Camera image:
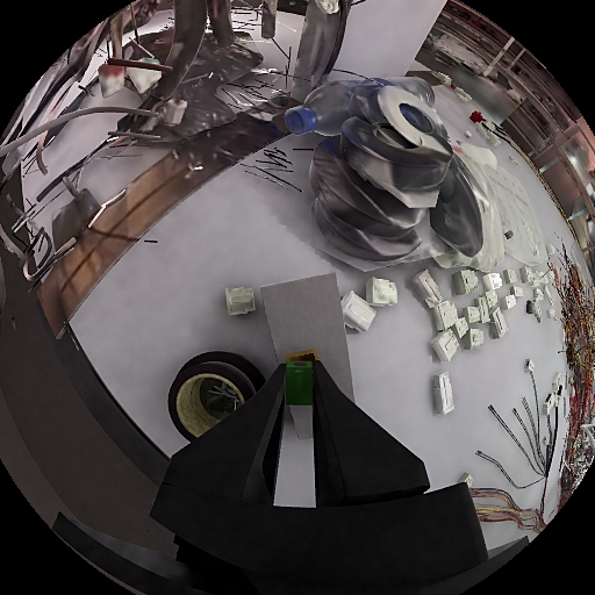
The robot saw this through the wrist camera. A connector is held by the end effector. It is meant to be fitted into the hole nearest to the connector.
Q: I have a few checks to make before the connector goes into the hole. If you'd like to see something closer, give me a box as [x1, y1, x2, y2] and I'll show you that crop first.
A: [220, 310, 340, 430]
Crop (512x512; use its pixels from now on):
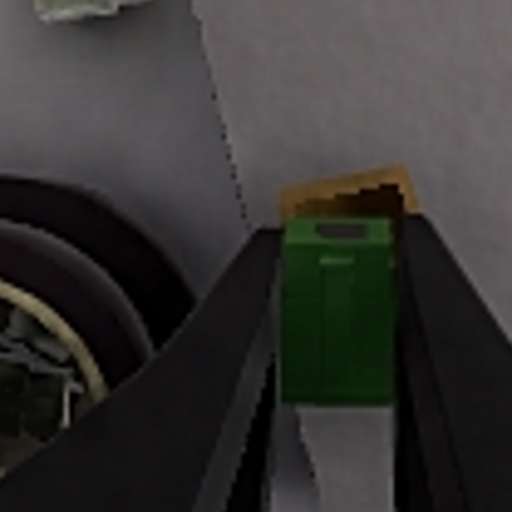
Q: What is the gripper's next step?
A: Tilt the connector's tail end 3° to the right, pivoting on its leading end. Roll it 11° anticlockwise, as seen from its tail end. Move the connector 3.1 mm to the right and 1.8 mm toward the viewer. Then slide it straight in.
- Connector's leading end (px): [338, 293]
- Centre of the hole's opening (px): [361, 273]
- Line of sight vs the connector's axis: 28°
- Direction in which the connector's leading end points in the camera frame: [0.03, -0.14, 0.99]
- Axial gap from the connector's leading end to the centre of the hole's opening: 1.1 mm
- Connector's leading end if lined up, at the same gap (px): [362, 277]
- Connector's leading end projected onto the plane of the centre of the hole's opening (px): [337, 288]
